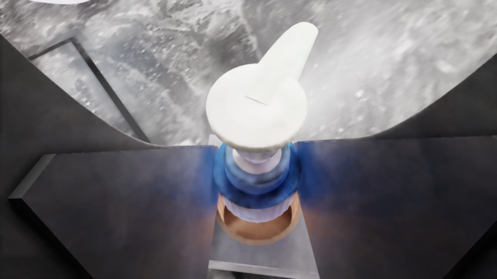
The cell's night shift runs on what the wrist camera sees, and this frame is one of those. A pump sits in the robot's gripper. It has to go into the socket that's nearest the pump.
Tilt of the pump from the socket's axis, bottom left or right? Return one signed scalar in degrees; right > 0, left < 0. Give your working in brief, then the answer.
Bottom at (257, 184)
50 mm back along its center line: (256, 118)
If it were straight, that would be at (257, 118)
The difference has a component of 1.0 px left
At about 4.06 px/mm, that's 1.0 / 4.06 = 0.2 mm
Its rear end leans asin(0.2 / 50) = 0° that way
Final answer: 0
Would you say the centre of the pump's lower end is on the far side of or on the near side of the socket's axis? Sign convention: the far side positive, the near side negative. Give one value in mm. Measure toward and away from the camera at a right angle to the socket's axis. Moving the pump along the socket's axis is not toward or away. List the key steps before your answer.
Bottom at (257, 184), socket at (257, 197)
Gap along the axis ≈ 8.1 mm
Pushed straight in, it lands at (257, 191)
Its miss has a component of 6.6 px to the far side
Scale that way ≈ 2.3 px/mm
Offset = 6.6 / 2.3 = 2.9 mm
Final answer: +2.9
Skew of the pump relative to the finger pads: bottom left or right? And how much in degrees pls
0°
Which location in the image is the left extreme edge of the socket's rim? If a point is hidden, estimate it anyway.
(217, 197)
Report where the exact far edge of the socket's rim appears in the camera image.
(257, 160)
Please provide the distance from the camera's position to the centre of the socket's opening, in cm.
12.4 cm
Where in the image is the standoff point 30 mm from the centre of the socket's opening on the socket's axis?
(257, 171)
